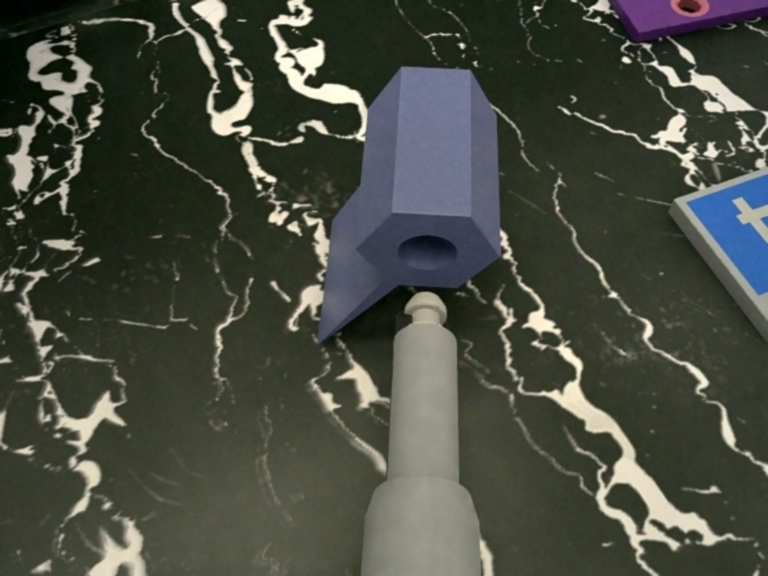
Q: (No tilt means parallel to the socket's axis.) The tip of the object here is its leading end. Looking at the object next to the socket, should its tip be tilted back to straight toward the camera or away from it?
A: Its tip should be tilted back toward the camera.
